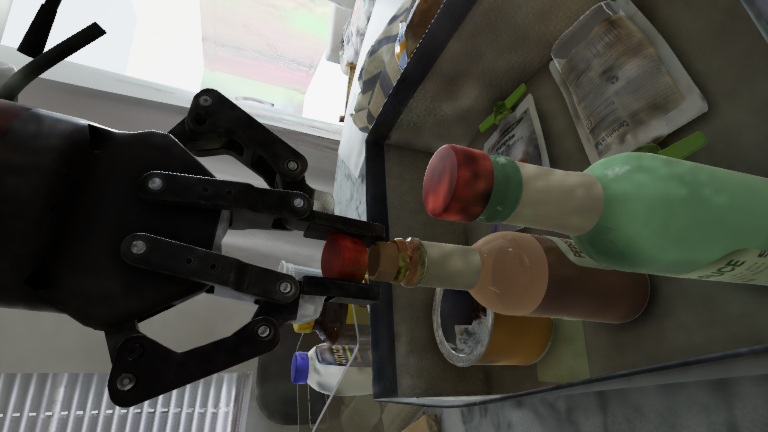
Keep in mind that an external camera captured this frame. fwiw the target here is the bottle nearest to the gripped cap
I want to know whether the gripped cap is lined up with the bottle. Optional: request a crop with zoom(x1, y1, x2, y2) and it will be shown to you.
zoom(320, 200, 420, 300)
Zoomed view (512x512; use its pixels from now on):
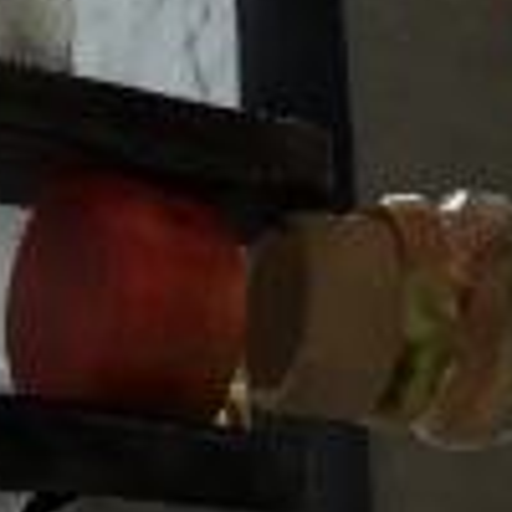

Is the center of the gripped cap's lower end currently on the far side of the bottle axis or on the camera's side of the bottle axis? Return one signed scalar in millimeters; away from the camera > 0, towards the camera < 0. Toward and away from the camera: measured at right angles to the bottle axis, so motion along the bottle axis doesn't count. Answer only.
-0.4

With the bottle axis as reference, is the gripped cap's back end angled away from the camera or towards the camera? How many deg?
towards, 13 deg

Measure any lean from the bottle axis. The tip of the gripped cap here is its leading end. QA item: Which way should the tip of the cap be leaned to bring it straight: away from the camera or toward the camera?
The tip should be leaned 13° toward the camera.

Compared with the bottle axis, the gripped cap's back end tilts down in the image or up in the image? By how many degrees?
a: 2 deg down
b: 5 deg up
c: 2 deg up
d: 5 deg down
b

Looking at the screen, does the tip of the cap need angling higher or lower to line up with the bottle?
Higher
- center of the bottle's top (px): [273, 309]
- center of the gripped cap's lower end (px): [178, 325]
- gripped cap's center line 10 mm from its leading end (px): [89, 307]
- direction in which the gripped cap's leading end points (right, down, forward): [0.81, 0.23, 0.54]
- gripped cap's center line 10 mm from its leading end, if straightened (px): [79, 315]
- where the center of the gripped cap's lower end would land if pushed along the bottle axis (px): [272, 335]
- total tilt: 14 deg
